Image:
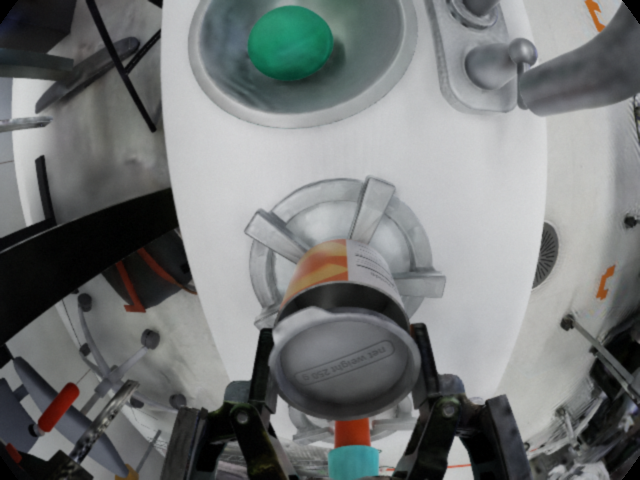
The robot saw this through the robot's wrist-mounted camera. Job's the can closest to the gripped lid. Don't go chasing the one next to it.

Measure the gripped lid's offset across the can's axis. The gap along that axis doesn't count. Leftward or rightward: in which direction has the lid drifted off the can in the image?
Rightward
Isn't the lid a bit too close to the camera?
No
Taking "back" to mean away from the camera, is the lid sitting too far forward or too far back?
too far back
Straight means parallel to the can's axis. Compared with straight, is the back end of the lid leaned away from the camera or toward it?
Toward the camera
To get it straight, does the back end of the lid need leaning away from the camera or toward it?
Away from the camera
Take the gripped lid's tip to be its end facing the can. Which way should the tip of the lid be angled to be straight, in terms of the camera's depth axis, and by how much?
Toward the camera, 2°
